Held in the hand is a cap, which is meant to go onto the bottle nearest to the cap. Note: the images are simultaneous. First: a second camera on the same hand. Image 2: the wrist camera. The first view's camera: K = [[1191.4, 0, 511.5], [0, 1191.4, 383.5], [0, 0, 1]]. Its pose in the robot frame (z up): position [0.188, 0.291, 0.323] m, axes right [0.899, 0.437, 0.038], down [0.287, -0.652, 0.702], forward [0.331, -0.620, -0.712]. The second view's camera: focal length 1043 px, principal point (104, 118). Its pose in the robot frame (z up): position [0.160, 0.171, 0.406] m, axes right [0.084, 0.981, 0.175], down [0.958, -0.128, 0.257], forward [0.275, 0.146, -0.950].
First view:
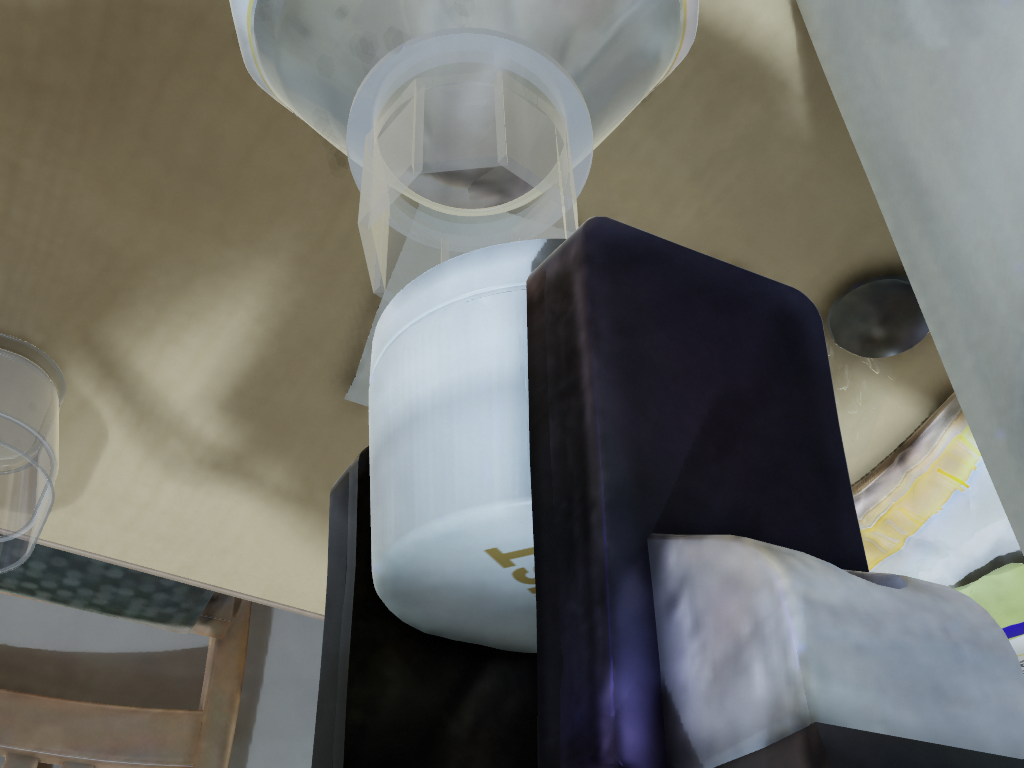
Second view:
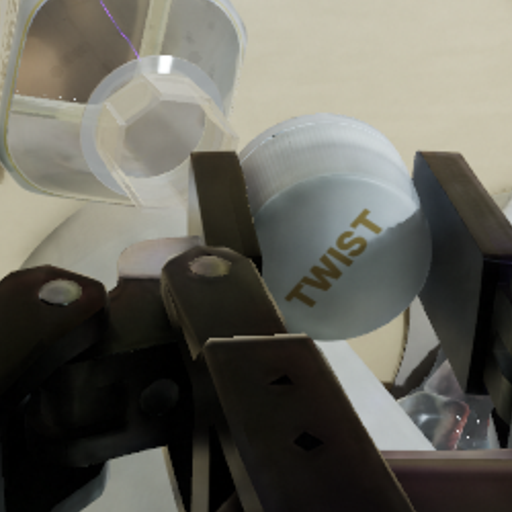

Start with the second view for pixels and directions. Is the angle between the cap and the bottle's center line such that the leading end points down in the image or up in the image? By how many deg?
Up, 5.9 deg
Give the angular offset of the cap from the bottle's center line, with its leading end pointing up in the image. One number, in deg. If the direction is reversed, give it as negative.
5.9
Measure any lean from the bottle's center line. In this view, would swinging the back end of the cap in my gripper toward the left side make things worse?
Yes
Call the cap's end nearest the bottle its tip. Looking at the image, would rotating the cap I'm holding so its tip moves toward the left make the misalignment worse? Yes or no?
No
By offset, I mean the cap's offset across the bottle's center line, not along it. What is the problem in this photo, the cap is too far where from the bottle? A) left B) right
B
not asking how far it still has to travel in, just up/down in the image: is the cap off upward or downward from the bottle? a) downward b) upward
b
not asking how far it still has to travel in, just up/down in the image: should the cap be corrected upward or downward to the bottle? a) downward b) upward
a
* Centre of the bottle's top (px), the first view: (473, 249)
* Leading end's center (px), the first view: (548, 357)
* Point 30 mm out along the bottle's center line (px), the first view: (477, 440)
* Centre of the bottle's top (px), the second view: (176, 156)
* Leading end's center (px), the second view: (312, 198)
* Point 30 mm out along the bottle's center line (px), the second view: (218, 207)
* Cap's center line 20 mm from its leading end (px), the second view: (334, 255)
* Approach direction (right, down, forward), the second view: [-0.17, -0.26, 0.95]
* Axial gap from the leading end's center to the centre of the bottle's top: 3.4 cm
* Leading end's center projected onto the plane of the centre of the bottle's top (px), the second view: (251, 143)
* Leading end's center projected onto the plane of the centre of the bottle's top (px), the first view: (529, 142)
